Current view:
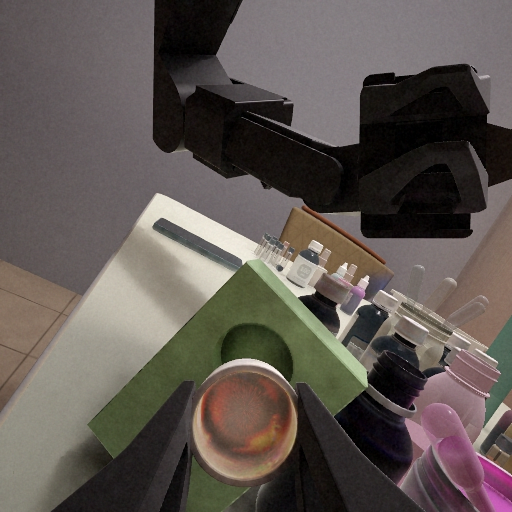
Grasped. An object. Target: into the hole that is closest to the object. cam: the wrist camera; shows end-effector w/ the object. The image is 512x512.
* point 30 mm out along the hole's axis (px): (226, 393)
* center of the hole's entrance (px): (251, 364)
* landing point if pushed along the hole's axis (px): (269, 371)
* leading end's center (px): (245, 407)
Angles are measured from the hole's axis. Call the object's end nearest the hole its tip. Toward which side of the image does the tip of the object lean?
Left
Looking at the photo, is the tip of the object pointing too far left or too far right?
It's pointing too far left.
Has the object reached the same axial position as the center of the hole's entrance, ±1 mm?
no
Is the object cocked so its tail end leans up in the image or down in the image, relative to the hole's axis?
up
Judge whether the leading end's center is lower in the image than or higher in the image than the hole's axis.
lower
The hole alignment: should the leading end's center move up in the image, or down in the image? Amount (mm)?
2.1 mm up
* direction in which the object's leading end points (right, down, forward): [-0.02, 0.10, 0.99]
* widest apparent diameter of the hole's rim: 85 px
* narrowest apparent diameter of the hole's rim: 78 px
